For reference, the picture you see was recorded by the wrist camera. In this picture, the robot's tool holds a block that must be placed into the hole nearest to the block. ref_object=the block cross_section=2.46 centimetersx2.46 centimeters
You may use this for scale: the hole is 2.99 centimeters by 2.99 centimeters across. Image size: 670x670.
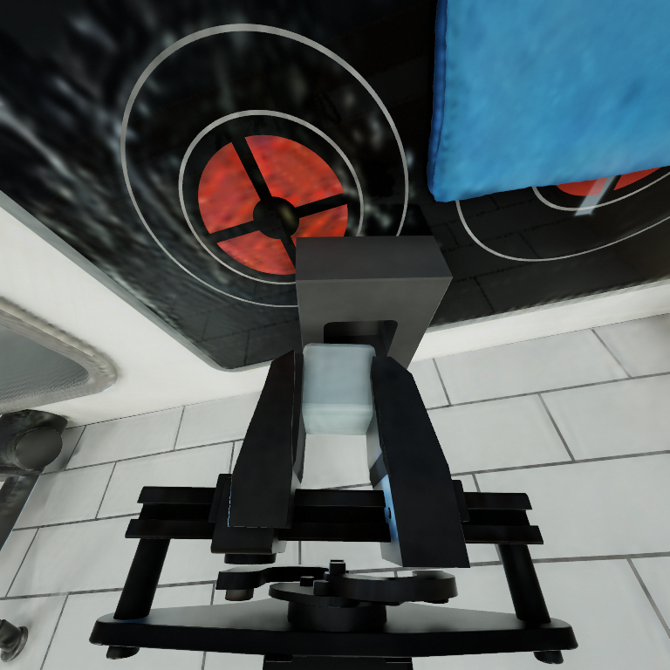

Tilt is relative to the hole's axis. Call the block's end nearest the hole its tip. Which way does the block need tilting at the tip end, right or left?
Left

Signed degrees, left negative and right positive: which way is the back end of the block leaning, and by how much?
-5°

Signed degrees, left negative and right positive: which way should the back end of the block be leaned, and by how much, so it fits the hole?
+5°

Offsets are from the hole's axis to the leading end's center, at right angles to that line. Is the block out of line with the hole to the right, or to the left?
left

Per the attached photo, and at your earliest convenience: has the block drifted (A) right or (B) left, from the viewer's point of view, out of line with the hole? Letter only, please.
B

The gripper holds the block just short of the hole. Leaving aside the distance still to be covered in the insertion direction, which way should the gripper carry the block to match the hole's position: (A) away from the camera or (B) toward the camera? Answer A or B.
A

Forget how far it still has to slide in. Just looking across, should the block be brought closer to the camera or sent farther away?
farther away

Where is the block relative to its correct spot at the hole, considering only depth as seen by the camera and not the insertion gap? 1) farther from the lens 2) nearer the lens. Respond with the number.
2
